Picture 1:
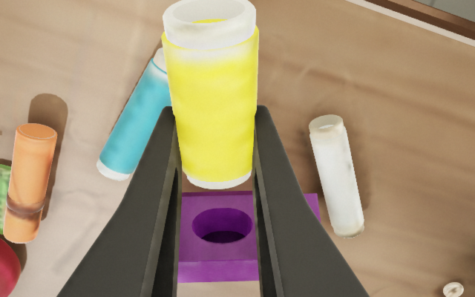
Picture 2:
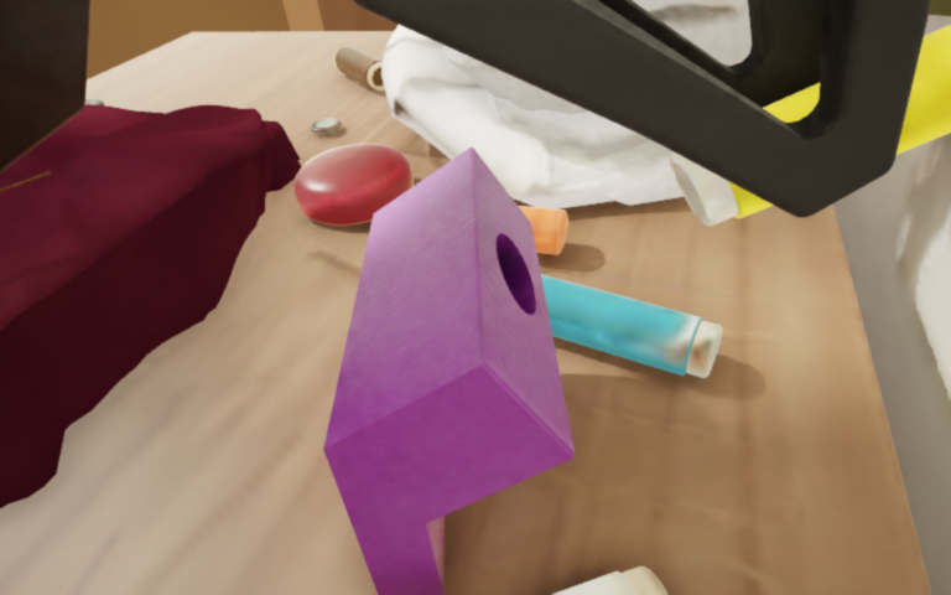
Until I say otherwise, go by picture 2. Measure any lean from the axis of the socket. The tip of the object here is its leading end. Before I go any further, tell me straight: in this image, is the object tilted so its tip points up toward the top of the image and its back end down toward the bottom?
Yes

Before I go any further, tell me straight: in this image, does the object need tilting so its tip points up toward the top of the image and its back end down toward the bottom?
No

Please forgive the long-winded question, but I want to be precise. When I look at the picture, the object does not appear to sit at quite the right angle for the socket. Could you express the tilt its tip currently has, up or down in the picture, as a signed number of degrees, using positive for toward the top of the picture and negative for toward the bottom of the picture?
+7°

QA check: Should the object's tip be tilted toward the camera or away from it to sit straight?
The tip should be tilted 5° away from the camera.

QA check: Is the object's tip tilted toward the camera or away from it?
The tip is tilted 5° toward the camera.

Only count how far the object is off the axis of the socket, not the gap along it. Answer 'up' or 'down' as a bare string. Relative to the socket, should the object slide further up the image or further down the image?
up

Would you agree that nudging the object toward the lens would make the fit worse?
No

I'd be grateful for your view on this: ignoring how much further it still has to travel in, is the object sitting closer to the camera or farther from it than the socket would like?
farther

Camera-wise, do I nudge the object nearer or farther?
nearer
